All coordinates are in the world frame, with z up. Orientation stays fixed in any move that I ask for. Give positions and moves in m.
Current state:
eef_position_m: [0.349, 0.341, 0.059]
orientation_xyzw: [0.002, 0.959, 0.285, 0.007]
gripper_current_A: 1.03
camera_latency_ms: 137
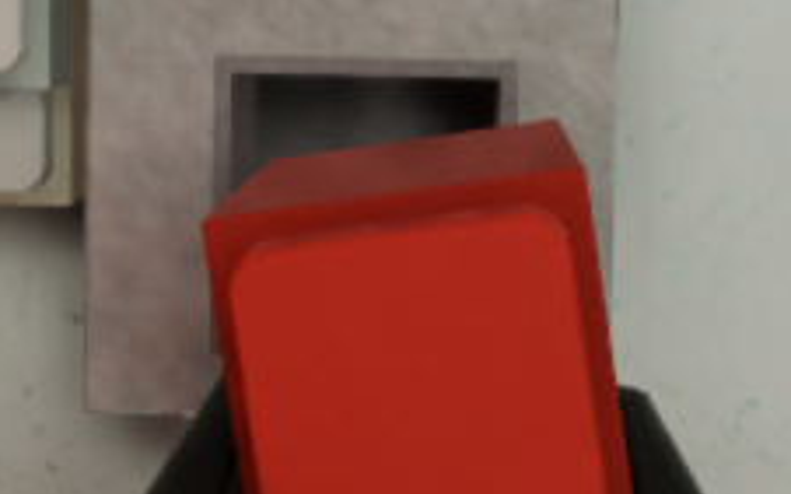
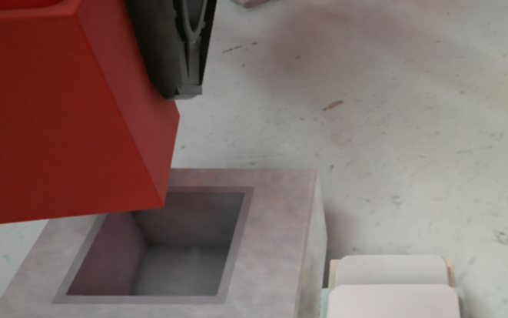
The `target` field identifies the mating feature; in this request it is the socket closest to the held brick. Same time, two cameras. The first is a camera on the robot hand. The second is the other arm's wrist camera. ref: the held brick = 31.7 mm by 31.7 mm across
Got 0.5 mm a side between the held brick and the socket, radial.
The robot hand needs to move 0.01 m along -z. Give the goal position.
[0.349, 0.341, 0.049]

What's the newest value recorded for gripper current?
1.03 A
